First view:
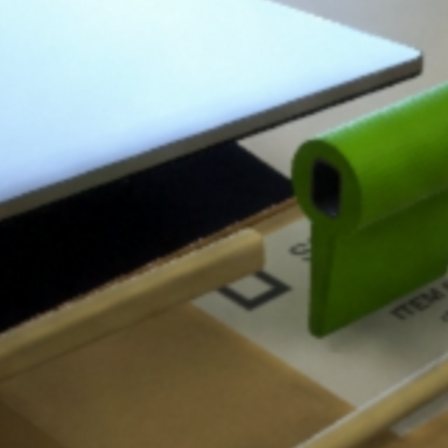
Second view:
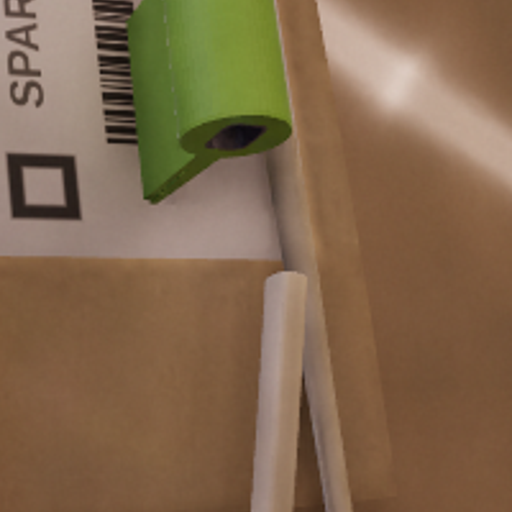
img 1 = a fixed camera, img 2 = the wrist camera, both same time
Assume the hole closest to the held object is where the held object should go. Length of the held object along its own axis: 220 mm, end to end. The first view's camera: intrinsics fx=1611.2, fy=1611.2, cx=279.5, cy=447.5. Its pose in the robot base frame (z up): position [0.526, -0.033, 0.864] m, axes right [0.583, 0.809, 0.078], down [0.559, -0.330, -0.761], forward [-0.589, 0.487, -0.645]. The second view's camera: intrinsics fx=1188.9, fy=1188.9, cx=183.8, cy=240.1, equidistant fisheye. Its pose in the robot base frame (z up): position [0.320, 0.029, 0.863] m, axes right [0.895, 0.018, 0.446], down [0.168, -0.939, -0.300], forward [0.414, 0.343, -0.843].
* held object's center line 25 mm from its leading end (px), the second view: [273, 490]
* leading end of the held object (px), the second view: [286, 276]
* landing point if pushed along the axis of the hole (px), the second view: [268, 141]
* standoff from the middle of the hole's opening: 17 mm
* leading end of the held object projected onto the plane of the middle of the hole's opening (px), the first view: [350, 205]
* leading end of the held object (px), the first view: [258, 248]

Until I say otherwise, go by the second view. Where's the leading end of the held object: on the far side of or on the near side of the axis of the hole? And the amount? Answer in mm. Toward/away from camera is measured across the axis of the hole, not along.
far side, 3 mm

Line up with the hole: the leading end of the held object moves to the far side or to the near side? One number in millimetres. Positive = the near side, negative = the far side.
+3

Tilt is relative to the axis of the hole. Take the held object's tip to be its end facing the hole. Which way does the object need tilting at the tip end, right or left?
Left

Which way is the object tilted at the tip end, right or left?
Right
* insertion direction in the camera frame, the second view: [-0.10, -0.95, 0.28]
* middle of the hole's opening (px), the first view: [325, 188]

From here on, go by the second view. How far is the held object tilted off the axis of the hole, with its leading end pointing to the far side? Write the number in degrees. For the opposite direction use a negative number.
-0.5
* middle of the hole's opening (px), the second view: [236, 137]
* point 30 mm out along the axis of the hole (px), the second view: [266, 385]
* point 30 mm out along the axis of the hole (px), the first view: [156, 263]
